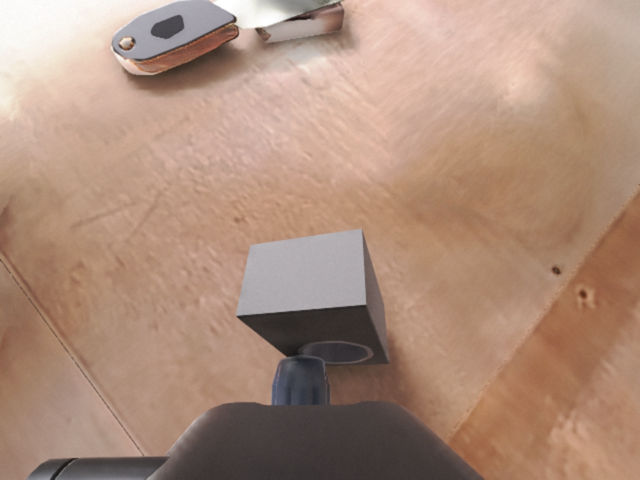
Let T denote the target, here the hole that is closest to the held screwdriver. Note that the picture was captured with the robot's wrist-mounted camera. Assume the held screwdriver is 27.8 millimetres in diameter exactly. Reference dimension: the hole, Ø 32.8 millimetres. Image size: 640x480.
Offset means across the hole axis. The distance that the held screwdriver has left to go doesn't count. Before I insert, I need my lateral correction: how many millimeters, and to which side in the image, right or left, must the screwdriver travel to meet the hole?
17 mm, right
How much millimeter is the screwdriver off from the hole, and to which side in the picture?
17 mm to the left
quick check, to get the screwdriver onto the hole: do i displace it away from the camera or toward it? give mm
away from the camera, 3 mm
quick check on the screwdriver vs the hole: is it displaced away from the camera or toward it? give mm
toward the camera, 3 mm
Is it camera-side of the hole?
Yes.
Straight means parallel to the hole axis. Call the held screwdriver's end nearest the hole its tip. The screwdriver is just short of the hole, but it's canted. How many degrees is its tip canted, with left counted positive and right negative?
+3°
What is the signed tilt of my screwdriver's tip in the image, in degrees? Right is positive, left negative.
-3°
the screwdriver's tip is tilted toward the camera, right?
yes
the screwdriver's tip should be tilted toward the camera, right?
no
